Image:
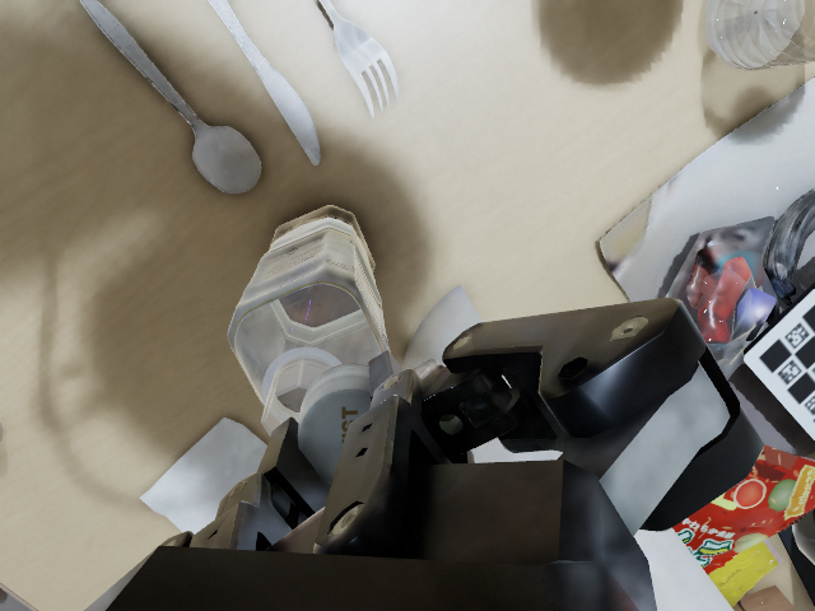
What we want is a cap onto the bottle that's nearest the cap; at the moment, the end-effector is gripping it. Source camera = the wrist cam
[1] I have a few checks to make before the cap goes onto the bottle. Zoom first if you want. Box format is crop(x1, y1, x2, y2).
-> crop(190, 291, 510, 611)
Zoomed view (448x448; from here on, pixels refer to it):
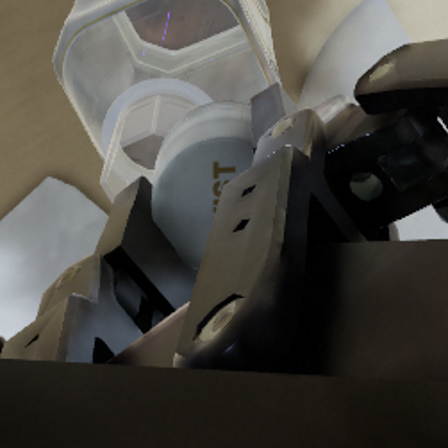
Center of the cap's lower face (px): (224, 169)
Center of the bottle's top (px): (157, 179)
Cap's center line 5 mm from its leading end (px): (224, 176)
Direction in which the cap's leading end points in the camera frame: [-0.10, -0.16, 0.98]
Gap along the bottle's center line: 5.9 mm
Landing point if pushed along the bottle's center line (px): (224, 155)
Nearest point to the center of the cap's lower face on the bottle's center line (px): (155, 193)
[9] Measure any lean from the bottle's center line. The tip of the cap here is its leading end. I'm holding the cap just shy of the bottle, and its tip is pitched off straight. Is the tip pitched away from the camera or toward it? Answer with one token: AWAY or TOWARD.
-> AWAY
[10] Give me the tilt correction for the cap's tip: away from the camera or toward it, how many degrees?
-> Toward the camera, 11°
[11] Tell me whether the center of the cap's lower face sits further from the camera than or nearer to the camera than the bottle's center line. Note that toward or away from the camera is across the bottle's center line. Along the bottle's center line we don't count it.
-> Nearer
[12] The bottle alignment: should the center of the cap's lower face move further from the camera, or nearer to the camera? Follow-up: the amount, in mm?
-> 6.9 mm further
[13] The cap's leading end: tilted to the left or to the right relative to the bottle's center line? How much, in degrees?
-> 1° right
